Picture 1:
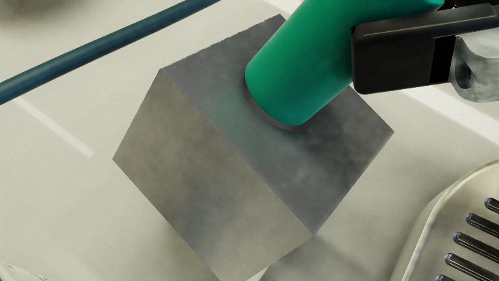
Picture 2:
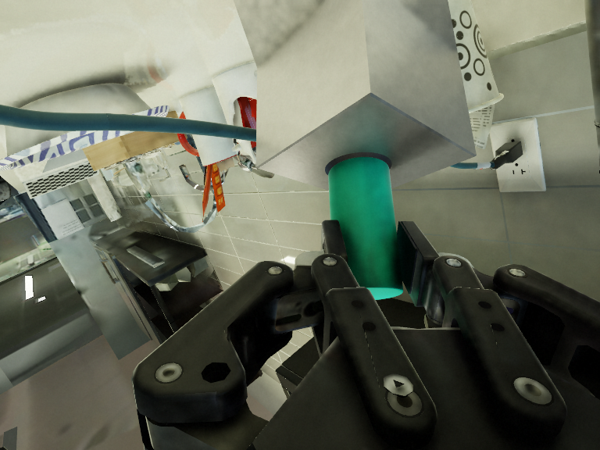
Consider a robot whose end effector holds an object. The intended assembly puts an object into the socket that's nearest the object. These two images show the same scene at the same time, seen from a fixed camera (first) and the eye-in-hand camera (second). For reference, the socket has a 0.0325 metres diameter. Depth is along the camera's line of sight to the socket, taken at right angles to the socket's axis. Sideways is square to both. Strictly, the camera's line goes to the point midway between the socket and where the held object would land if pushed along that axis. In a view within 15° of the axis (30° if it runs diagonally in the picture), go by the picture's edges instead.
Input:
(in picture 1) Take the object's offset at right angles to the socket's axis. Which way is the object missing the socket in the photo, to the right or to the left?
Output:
It's missing it to the left.
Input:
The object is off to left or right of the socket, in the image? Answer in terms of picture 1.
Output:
Left
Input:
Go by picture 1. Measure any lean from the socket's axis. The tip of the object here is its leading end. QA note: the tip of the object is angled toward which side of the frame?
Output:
Left
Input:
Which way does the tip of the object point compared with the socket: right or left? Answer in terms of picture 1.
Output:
Left
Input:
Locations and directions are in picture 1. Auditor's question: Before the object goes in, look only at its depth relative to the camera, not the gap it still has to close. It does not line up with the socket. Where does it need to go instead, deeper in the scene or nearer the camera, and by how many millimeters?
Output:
Deeper in the scene, 1.5 mm
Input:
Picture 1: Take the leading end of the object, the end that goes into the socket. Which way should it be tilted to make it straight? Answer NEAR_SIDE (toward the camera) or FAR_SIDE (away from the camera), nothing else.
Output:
FAR_SIDE
